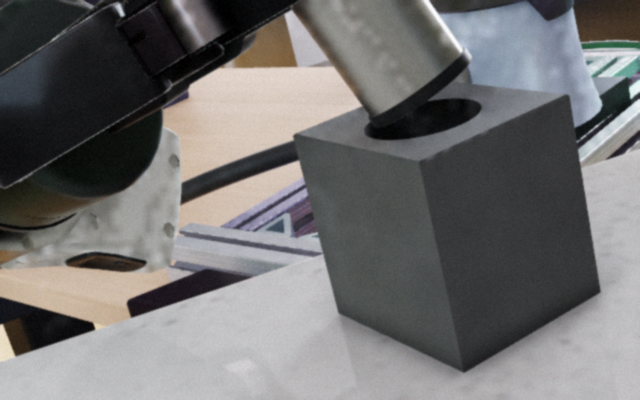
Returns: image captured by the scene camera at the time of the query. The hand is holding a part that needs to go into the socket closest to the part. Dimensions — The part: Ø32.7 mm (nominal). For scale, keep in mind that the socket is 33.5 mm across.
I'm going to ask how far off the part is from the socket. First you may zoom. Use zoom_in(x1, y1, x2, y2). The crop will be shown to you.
zoom_in(310, 0, 560, 250)
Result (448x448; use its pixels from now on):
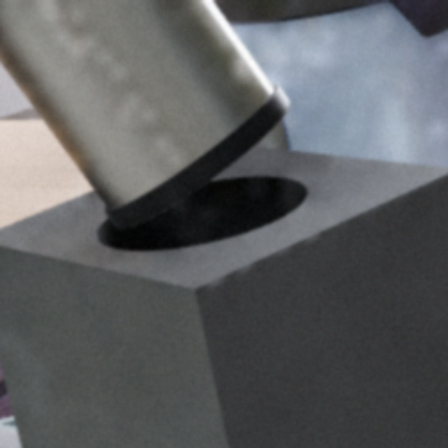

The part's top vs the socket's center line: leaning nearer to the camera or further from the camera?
Further

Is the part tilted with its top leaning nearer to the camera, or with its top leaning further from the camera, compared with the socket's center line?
Further

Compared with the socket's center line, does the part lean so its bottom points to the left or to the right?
Right

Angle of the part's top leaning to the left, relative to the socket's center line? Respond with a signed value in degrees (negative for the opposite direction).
24

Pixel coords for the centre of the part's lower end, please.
(203,166)

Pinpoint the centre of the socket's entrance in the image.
(200,212)

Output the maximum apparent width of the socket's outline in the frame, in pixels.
216 px

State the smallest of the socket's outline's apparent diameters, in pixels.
60 px

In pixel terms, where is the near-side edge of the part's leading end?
(203,186)

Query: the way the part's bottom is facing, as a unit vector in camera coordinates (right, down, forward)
[0.60, 0.79, 0.17]

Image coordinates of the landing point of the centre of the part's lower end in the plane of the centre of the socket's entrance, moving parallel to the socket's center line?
(212,212)

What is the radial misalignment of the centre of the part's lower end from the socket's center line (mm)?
2 mm
